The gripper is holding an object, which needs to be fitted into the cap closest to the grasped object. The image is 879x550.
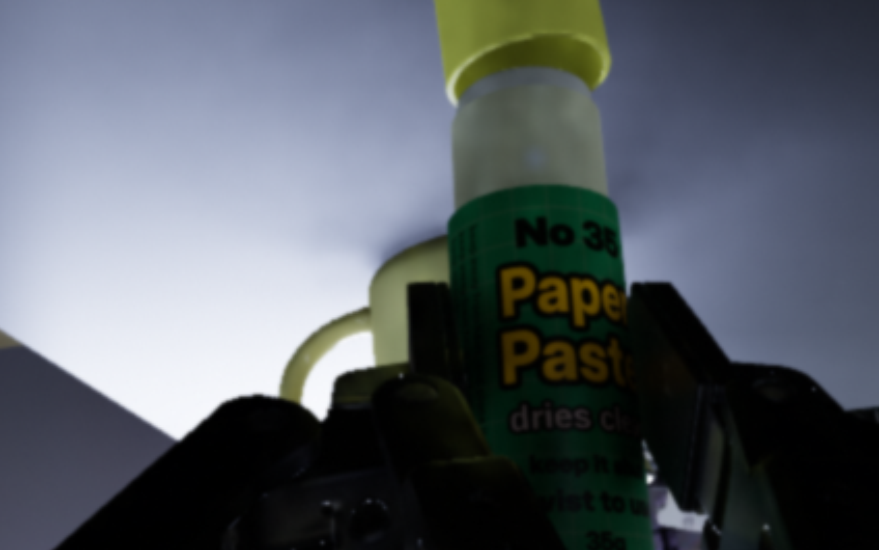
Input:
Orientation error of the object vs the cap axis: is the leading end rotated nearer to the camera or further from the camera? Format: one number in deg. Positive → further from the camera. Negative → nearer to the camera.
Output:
4

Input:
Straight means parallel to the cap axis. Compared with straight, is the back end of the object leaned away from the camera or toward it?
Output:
Toward the camera

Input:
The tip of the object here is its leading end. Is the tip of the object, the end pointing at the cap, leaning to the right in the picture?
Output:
Yes
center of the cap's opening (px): (528, 79)
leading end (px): (522, 102)
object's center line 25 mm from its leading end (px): (531, 225)
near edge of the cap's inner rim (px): (521, 40)
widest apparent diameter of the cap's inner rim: 153 px
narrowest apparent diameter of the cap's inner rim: 74 px
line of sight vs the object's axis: 58°
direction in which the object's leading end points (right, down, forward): [-0.01, -0.94, 0.34]
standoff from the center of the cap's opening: 4.3 mm
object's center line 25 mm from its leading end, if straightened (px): (543, 227)
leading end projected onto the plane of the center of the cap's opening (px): (519, 82)
